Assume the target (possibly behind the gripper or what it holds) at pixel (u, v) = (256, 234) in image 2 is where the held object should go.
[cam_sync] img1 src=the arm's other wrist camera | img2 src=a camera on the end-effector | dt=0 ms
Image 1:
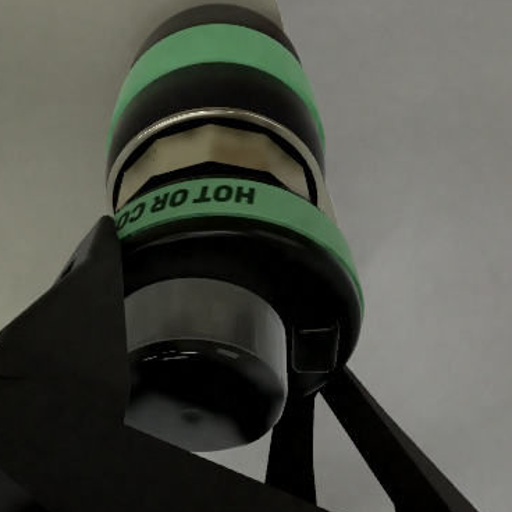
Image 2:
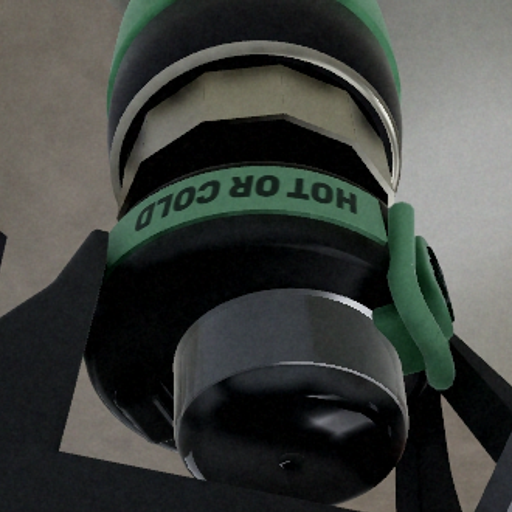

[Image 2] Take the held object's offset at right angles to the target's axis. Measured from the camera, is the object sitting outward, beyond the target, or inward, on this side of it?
Outward
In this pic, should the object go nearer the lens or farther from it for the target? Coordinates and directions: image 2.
Nearer
